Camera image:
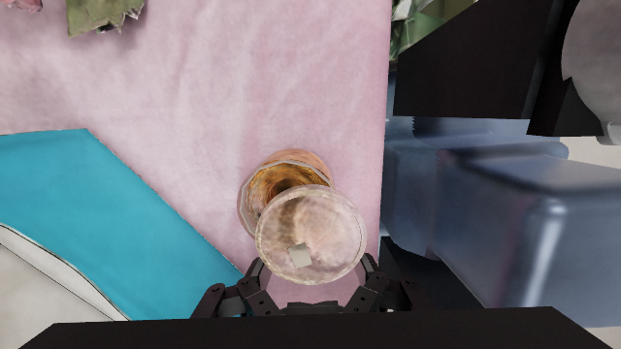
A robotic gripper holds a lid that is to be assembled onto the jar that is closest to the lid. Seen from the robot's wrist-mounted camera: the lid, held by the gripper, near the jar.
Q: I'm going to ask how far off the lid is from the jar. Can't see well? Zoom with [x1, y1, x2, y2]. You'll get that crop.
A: [200, 80, 430, 310]
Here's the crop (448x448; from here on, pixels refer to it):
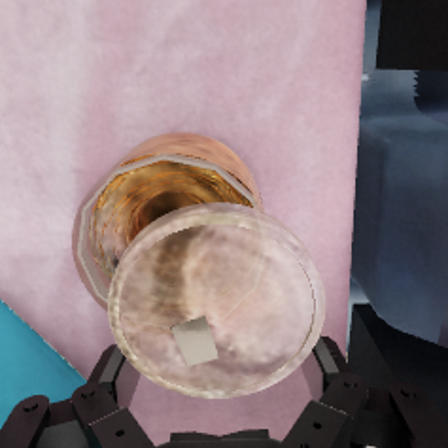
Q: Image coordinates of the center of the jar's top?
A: [172, 249]
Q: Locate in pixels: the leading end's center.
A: [216, 298]
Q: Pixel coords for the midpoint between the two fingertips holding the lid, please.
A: [219, 342]
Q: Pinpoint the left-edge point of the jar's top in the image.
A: [77, 240]
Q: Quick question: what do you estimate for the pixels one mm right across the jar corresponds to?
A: 2.4
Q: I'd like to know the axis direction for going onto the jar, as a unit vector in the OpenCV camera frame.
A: [0.00, -0.29, 0.96]
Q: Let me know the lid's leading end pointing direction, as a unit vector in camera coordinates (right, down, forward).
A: [-0.01, -0.30, 0.95]
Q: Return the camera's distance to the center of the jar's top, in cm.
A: 16.8 cm
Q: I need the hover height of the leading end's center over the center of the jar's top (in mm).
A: 3 mm
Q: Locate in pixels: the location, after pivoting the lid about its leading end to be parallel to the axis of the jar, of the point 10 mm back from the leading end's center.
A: [216, 312]
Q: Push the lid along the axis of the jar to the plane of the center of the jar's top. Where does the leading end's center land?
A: [216, 294]
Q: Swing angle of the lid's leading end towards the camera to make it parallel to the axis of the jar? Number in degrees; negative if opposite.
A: -1
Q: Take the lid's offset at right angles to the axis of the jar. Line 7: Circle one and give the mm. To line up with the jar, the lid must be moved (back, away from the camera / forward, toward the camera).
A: Forward, toward the camera, 19 mm
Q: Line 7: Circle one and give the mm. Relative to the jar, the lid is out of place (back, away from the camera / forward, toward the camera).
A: Back, away from the camera, 19 mm
